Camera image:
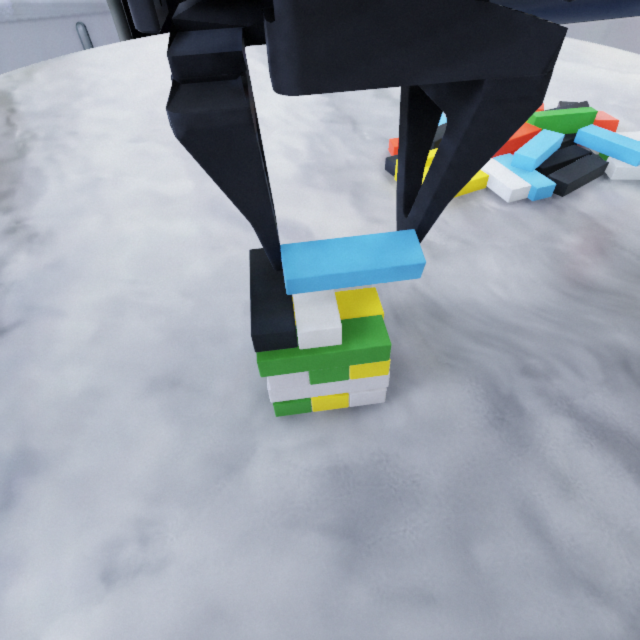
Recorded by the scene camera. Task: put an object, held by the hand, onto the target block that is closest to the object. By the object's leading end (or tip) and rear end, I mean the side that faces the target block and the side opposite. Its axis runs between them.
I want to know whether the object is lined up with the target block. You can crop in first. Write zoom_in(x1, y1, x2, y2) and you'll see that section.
zoom_in(270, 160, 490, 380)
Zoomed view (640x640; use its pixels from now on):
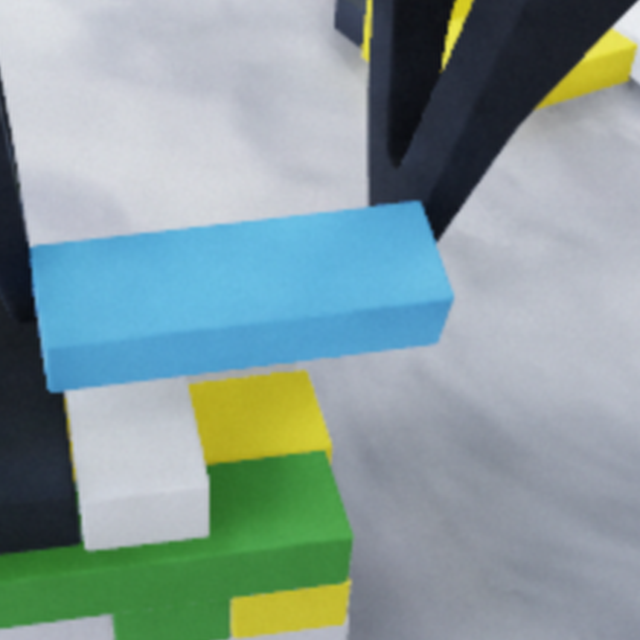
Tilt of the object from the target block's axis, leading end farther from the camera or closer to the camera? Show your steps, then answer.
Leading end at (234, 319)
10 mm back along its center line: (240, 271)
If it were straight, that would be at (235, 258)
The difference has a component of 11.0 px closer to the camera
At about 4.92 px/mm, that's 11.0 / 4.92 = 2.2 mm
Its rear end leans asin(2.2 / 10) = 13° that way, so its leading end points farther from the camera
Answer: Farther
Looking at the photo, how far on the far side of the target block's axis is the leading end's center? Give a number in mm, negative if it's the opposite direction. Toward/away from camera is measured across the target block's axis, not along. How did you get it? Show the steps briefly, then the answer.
Leading end at (234, 319), target block at (252, 413)
Gap along the axis ≈ 17.6 mm
Pushed straight on, it lands at (232, 415)
Its miss has a component of 2.3 px closer to the camera
Scale that way ≈ 4.92 px/mm
Offset = 2.3 / 4.92 = 0.5 mm
Answer: -0.5
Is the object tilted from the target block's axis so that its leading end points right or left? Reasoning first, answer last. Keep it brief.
Leading end at (234, 319)
10 mm back along its center line: (240, 271)
If it were straight, that would be at (235, 258)
The difference has a component of 5.2 px right
At about 8.01 px/mm, that's 5.2 / 8.01 = 0.6 mm
Its rear end leans asin(0.6 / 10) = 3° that way, so its leading end points left
Answer: Left
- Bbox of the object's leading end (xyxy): [34, 250, 439, 395]
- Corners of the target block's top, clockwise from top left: (174, 383), (307, 365), (336, 446), (193, 465)
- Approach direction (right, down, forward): [0.04, 0.69, 0.73]
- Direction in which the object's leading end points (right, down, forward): [-0.01, 0.50, 0.86]
